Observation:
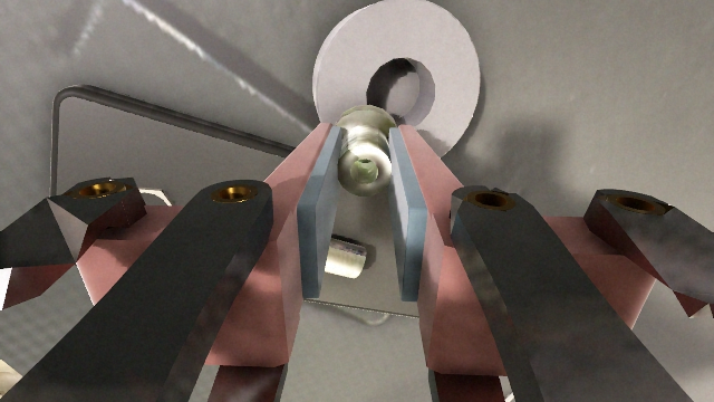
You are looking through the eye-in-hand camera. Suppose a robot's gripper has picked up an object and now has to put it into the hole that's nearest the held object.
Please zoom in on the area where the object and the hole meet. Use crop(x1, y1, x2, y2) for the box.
crop(290, 20, 520, 250)
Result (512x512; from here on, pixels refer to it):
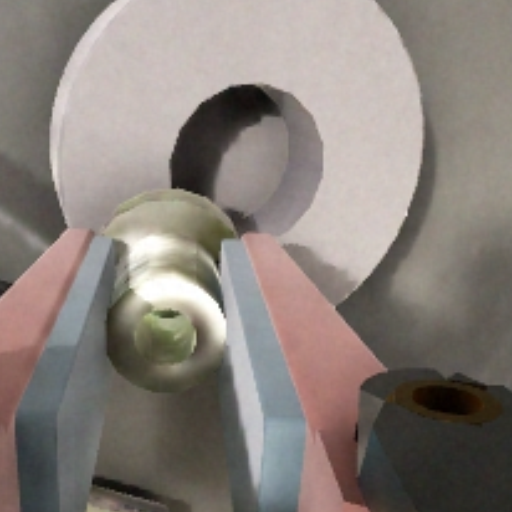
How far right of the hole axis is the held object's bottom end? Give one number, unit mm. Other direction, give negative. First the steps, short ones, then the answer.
Leading end at [167, 264], hole at [247, 169]
Gap along the axis ≈ 2.8 mm
Pushed straight in, it lands at [164, 259]
Its miss has a component of 80.2 px left
Scale that way ≈ 6.1 px/mm
Offset = 80.2 / 6.1 = 13.1 mm
So: -13.1
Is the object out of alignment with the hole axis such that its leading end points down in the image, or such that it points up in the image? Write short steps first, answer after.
Leading end at [167, 264]
20 mm back along its center line: [167, 314]
If it were straight, that would be at [196, 304]
The difference has a component of 8.9 px down in the image
At about 7.0 px/mm, that's 8.9 / 7.0 = 1.3 mm
Its rear end leans asin(1.3 / 20) = 4° that way, so its leading end points up in the image
So: Up
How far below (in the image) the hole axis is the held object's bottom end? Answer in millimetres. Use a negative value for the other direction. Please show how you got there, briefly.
Leading end at [167, 264], hole at [247, 169]
Gap along the axis ≈ 2.8 mm
Pushed straight in, it lands at [164, 259]
Its miss has a component of 86.9 px down in the image
Scale that way ≈ 6.31 px/mm
Offset = 86.9 / 6.31 = 13.8 mm
So: 13.8
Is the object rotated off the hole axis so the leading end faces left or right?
Right
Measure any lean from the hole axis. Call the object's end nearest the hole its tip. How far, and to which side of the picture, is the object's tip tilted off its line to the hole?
11° to the right
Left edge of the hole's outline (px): [168, 171]
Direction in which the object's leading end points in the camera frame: [0.03, -0.50, 0.86]
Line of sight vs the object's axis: 20 degrees
